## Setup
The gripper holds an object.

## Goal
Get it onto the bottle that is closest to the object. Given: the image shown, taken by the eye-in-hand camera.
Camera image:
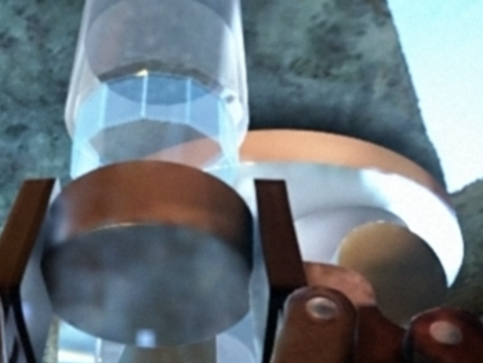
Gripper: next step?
Tilt the object's tail end 6 deg away from the viewer, pivoting on its leading end. Then slide it straight on.
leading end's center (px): (150, 231)
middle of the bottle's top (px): (153, 171)
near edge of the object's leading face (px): (154, 157)
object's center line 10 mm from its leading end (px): (148, 271)
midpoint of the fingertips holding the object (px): (152, 216)
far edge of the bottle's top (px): (150, 218)
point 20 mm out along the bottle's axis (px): (149, 250)
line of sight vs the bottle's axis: 52 deg
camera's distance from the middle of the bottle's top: 14.5 cm
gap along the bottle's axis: 15.3 mm
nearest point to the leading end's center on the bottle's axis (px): (150, 230)
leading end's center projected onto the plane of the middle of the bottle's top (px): (153, 172)
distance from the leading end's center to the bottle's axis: 0.4 mm
